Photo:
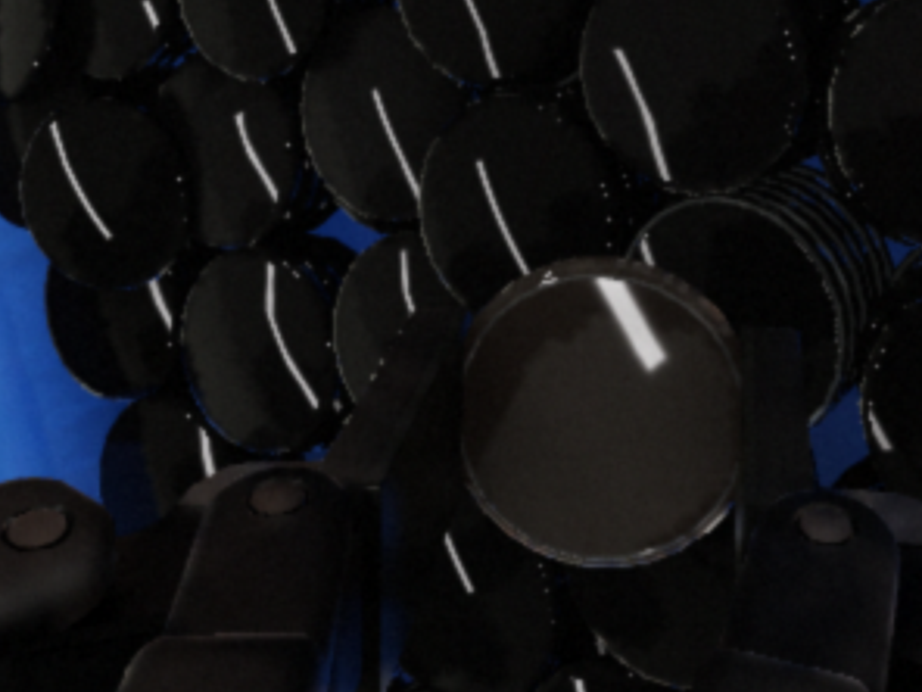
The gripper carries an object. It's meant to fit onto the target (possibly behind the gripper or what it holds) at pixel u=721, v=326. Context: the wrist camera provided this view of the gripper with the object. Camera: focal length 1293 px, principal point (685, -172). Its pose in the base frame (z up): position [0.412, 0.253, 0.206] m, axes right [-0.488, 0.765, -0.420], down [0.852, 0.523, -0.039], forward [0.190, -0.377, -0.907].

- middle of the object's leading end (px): (603, 404)
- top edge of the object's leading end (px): (602, 252)
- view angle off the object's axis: 27.8°
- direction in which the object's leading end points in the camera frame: [0.06, -0.05, 1.00]
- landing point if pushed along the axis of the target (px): (721, 314)
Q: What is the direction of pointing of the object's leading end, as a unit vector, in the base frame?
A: [0.12, -0.36, -0.93]
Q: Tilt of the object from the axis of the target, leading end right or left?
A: left
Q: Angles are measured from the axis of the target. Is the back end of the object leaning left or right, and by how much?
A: Right, 21.4°
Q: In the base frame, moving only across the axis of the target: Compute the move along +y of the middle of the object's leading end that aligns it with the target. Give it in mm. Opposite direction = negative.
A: 0.9
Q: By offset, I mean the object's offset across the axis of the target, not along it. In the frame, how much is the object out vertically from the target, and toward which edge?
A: 1.7 mm, toward the top edge
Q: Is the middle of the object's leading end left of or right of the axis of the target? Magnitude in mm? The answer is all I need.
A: 0.0 mm
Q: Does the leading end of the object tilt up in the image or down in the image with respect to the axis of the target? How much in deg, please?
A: 5.5° up
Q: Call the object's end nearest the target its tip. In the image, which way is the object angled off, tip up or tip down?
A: Tip up
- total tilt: 22.1°
